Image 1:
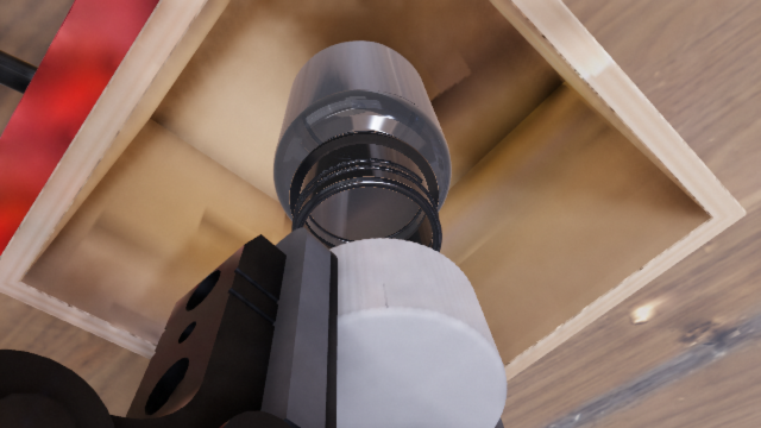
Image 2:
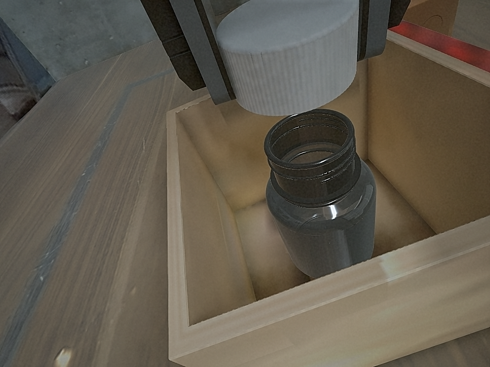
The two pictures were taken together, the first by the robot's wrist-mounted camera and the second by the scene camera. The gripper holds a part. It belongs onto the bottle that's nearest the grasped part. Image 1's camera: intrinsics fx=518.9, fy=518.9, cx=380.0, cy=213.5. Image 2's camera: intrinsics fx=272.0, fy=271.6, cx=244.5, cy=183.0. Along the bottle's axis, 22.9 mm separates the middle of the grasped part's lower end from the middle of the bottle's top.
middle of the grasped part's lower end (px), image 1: (376, 325)
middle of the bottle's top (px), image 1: (367, 245)
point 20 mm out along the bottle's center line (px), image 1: (371, 311)
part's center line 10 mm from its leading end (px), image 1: (381, 366)
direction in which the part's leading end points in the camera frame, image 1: [-0.09, -0.47, 0.88]
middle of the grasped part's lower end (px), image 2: (291, 77)
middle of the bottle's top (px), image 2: (306, 134)
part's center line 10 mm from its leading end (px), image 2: (286, 45)
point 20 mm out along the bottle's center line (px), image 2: (296, 84)
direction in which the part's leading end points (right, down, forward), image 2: [0.26, 0.61, 0.75]
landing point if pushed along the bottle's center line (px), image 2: (303, 135)
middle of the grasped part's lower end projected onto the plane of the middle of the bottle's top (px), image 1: (370, 248)
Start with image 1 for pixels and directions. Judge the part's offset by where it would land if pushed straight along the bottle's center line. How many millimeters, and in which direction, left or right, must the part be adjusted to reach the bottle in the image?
0.7 mm, left
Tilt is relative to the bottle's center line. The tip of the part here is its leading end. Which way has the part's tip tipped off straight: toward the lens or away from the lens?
Away from the lens, by 5°.
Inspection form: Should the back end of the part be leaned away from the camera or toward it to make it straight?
The back end should be leaned 5° away from the camera.
